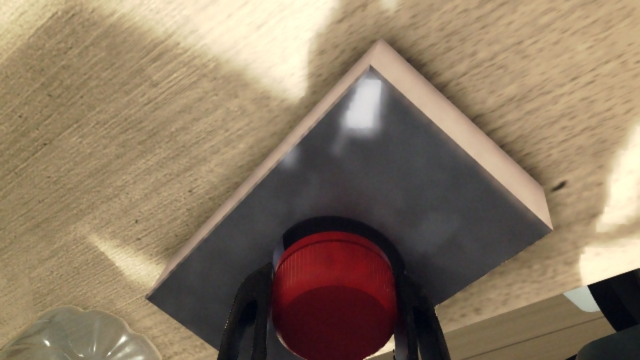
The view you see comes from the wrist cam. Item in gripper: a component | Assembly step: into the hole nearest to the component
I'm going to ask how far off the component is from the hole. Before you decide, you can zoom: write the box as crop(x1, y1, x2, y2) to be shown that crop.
crop(200, 90, 470, 360)
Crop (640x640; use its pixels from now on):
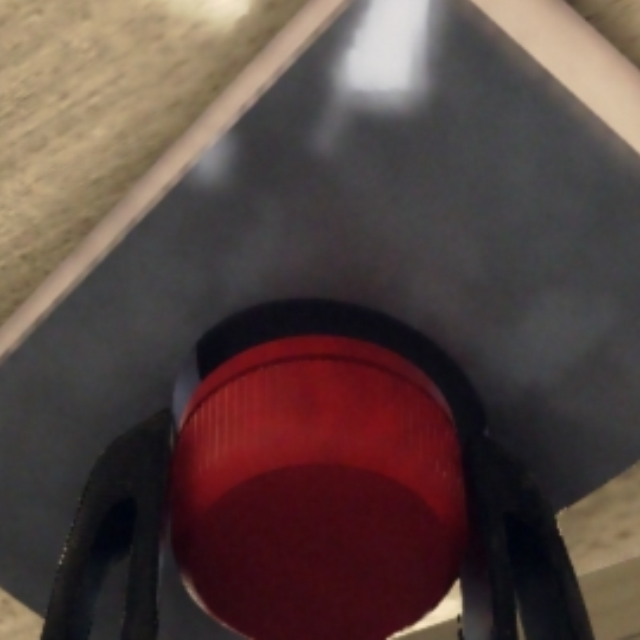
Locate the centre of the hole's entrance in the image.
(327, 430)
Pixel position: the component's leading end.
(316, 447)
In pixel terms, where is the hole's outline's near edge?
(363, 306)
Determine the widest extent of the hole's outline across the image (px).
321 px
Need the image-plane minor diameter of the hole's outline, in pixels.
242 px
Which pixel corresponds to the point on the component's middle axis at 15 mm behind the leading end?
(319, 547)
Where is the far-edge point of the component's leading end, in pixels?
(290, 546)
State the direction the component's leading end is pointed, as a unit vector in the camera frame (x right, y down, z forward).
[0.01, -0.52, 0.85]
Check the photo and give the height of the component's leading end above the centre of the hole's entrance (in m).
0.0050 m
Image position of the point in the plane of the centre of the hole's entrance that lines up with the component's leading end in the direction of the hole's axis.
(325, 418)
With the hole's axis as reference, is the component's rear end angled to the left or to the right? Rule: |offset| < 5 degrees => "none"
right
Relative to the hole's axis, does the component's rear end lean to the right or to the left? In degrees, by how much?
right, 11 degrees
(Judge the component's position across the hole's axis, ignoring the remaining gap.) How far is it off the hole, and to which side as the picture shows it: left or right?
0.7 mm to the left
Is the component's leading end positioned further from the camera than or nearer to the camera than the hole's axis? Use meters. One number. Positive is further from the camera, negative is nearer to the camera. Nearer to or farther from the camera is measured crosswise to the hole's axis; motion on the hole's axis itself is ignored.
-0.0017
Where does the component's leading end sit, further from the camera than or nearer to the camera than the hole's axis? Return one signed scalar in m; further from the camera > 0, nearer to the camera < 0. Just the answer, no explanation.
-0.0017
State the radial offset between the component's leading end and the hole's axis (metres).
0.0018 m
